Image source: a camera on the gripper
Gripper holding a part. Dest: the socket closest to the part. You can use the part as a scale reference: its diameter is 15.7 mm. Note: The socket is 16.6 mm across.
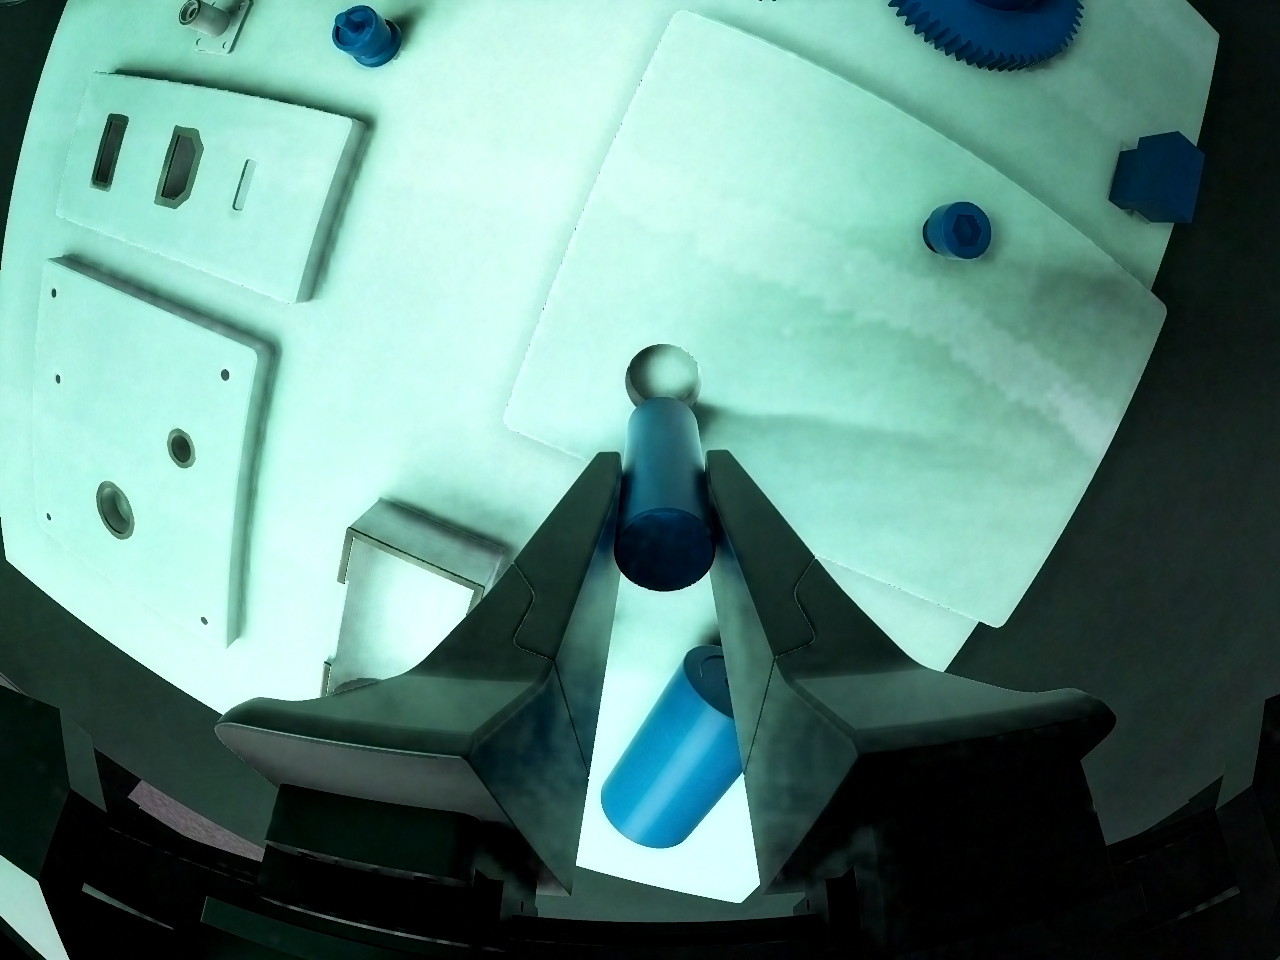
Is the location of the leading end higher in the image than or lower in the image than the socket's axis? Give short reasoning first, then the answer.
Leading end at (662,428), socket at (663,381)
Gap along the axis ≈ 1.6 mm
Pushed straight in, it lands at (662,427)
Its miss has a component of 45.8 px toward the bottom of the picture
Scale that way ≈ 4.35 px/mm
Offset = 45.8 / 4.35 = 10.5 mm
Final answer: Lower

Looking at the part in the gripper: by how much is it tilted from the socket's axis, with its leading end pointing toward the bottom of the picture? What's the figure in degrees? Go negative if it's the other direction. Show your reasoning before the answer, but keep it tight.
Leading end at (662,428)
30 mm back along its center line: (663,493)
If it were straight, that would be at (661,471)
The difference has a component of 22.3 px toward the bottom of the picture
At about 5.27 px/mm, that's 22.3 / 5.27 = 4.2 mm
Its tail end leans asin(4.2 / 30) = 8° that way, so its leading end points toward the top of the picture
Final answer: -8
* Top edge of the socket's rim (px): (663,343)
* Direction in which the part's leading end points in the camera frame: [0.03, -0.46, 0.89]
